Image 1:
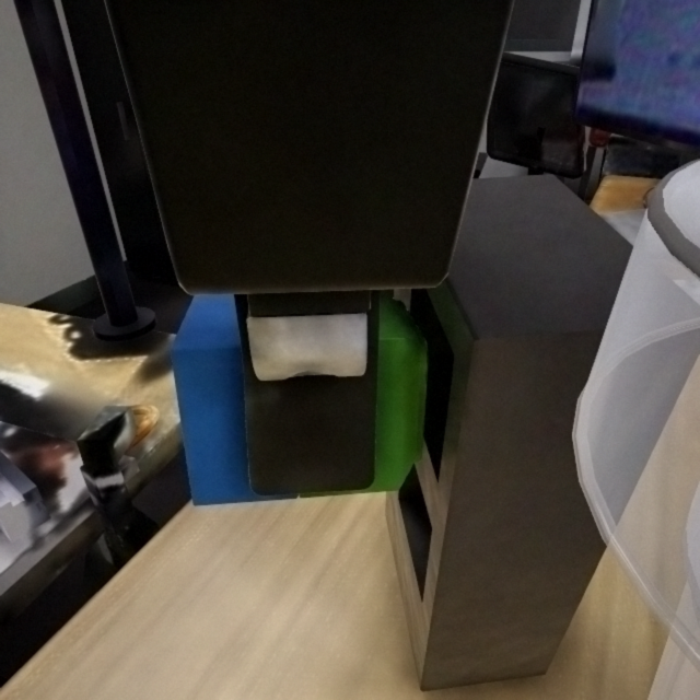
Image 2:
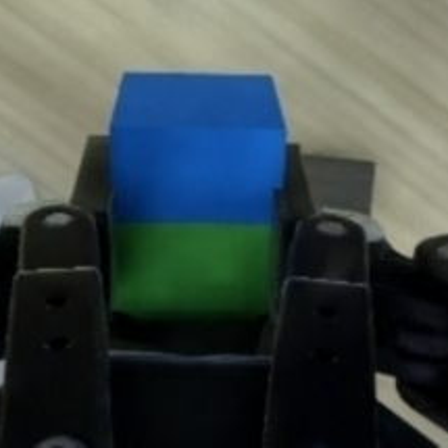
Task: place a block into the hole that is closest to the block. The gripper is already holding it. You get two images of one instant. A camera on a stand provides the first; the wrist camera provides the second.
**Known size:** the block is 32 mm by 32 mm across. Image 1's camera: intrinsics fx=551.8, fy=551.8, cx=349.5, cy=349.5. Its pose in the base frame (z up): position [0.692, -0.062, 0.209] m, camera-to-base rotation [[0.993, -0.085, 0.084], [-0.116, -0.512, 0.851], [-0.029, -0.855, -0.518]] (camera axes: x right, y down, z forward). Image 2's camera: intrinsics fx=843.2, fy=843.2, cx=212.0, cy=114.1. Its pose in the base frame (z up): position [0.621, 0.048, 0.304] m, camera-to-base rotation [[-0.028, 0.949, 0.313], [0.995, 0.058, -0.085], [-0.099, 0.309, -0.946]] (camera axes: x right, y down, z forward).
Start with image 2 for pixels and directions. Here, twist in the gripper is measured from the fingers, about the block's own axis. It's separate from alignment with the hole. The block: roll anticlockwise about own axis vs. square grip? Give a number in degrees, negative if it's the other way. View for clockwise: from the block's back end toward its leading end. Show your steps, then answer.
Across its leading end, its midline runs from (130, 287) to (255, 289)
Square in the fingers, that would run from (130, 287) to (255, 290)
So it's rolled about 1° anticlockwise
Answer: 1
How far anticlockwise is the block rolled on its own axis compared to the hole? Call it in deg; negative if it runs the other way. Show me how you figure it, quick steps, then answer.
Across its leading end, its midline runs from (130, 287) to (255, 289)
Matched to the hole, that would run from (133, 279) to (254, 297)
So it's rolled about 14° anticlockwise
Answer: 14
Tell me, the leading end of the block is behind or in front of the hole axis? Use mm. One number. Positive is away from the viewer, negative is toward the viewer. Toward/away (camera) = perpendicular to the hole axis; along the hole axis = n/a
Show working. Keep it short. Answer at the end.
Image 2: leading end at (193, 288), hole at (191, 305)
Image 1: leading end at (410, 377), hole at (425, 369)
Let g be the gap along the axis, d the offset away from image 2's camera, and s the offset to the right in image 2
s ≈ 0.4 mm
In image 2 it looks 3.5 mm out along the axis: 0.86 g + 0.52 d = 3.5
In image 1 it looks 1.5 mm across the axis (down is positive): 0.88 d - 0.47 s = 1.5
Solving: g = 2.9 mm, d = 1.9 mm
Answer: 1.9
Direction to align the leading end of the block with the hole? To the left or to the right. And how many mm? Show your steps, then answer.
Leading end at (193, 288), hole at (191, 305)
Gap along the axis ≈ 3.0 mm
Pushed straight in, it lands at (193, 300)
Its miss has a component of 1.8 px to the right
Scale that way ≈ 4.65 px/mm
Offset = 1.8 / 4.65 = 0.4 mm
Answer: 0.4 mm left
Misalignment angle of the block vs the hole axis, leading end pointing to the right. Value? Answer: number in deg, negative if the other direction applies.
0
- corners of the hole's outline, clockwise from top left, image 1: (413, 259), (454, 356), (438, 484), (405, 377)
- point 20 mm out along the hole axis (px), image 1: (328, 377)
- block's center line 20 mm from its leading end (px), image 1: (313, 382)
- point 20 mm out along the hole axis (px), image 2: (193, 220)
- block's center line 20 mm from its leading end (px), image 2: (195, 205)
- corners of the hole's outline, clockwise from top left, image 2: (140, 260), (278, 278), (253, 360), (91, 335)
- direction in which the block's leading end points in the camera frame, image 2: [-0.03, 0.94, 0.35]
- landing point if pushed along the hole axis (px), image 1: (424, 376)
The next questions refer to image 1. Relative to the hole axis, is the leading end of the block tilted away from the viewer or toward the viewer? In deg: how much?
1° away
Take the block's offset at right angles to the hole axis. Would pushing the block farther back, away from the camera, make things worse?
Yes
